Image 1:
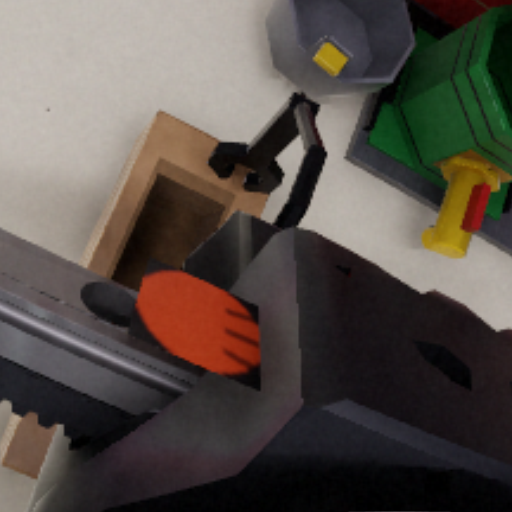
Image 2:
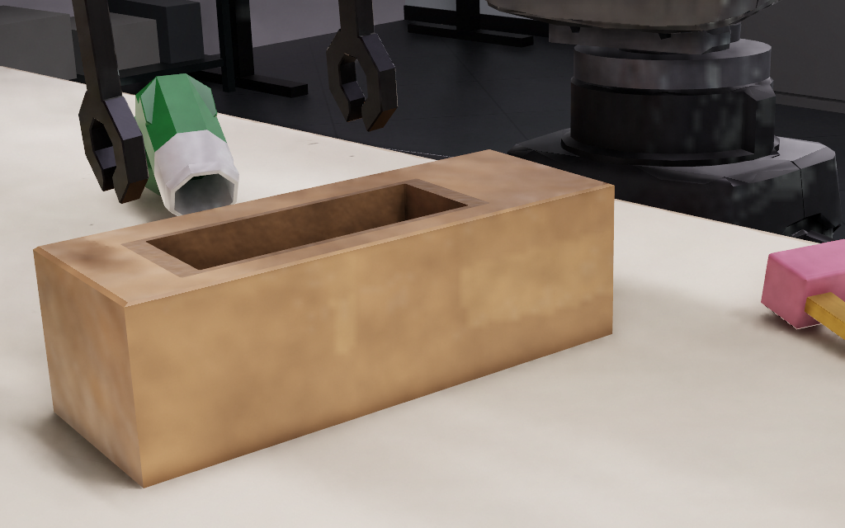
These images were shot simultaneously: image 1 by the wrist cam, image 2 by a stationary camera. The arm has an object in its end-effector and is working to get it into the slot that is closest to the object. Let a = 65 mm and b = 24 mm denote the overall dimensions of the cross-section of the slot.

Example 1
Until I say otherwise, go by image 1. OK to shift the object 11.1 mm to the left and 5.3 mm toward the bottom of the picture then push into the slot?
No. Swing the object's tail end 2 degrees to the right and 7 degrees toward the bottom of the picture, pivoting on its leading end. Then make that move, and guide it straight in.
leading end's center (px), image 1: (199, 264)
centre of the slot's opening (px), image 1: (151, 284)
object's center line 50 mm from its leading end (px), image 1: (254, 220)
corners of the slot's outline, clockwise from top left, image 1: (158, 172), (225, 206), (144, 398), (71, 367)
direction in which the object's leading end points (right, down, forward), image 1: [-0.25, 0.26, 0.93]
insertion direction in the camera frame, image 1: [-0.29, 0.15, 0.95]
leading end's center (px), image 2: (249, 158)
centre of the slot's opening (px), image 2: (311, 222)
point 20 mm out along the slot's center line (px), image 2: (305, 129)
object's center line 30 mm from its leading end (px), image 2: (232, 16)
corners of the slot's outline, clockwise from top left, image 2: (144, 241), (404, 183), (468, 205), (199, 270)
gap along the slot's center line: 14.1 mm
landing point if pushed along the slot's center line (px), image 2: (254, 223)
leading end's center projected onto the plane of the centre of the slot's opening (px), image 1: (186, 267)
